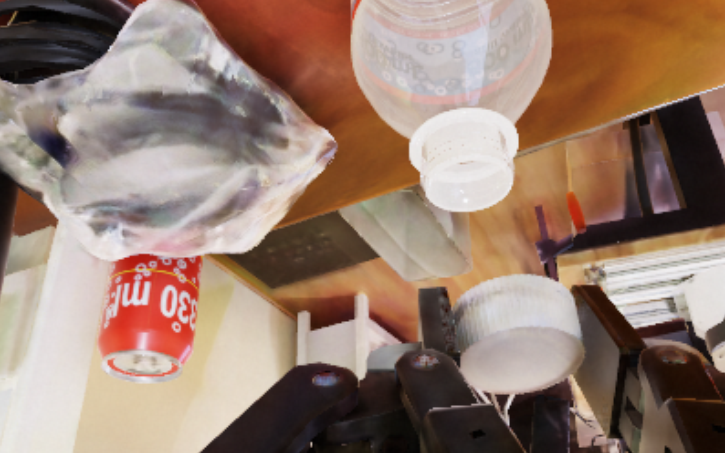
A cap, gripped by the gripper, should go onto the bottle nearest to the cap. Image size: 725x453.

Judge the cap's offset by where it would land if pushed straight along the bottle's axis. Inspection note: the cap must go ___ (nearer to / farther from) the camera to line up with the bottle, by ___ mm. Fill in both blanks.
Farther from, 5.2 mm

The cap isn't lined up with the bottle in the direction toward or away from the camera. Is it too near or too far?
Too near

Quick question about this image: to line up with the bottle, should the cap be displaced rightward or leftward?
It should be displaced leftward.

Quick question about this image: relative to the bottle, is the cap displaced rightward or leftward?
It's displaced rightward.

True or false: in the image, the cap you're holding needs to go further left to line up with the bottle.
True

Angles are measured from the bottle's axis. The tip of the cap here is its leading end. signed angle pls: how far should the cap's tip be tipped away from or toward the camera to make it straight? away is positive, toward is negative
-10°

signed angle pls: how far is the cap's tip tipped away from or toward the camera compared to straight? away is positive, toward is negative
+10°
